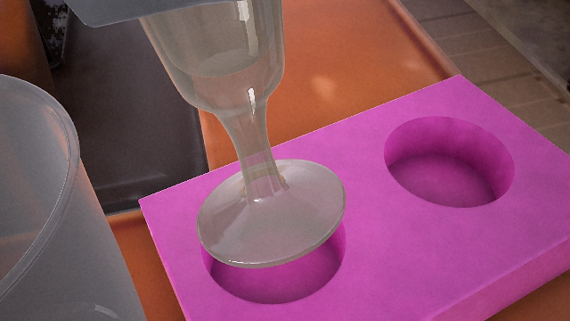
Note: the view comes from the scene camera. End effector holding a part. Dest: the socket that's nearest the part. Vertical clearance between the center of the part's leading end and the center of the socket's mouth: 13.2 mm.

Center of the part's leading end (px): (271, 210)
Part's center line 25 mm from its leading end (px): (247, 135)
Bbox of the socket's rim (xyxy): [201, 182, 345, 304]
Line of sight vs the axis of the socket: 35.0 degrees
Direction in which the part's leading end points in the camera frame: [0.22, 0.80, 0.56]
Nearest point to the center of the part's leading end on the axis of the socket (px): (271, 209)
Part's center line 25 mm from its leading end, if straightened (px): (266, 145)
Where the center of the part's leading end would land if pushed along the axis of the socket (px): (273, 238)
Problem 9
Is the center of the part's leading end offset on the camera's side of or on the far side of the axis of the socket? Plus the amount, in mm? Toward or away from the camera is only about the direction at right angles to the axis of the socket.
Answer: 0.4 mm to the camera's side
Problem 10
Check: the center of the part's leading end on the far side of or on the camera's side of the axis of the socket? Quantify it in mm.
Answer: 0.4 mm to the camera's side
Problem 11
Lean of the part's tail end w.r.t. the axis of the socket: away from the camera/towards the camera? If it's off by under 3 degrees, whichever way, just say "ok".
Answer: Away
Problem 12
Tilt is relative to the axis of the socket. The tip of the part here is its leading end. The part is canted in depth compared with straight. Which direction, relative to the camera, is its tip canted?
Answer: Toward the camera
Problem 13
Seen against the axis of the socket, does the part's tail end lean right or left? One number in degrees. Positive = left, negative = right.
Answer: 10.6
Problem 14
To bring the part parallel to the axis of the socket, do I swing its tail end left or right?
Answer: Right
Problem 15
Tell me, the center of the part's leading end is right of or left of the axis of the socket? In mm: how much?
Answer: 0.1 mm left
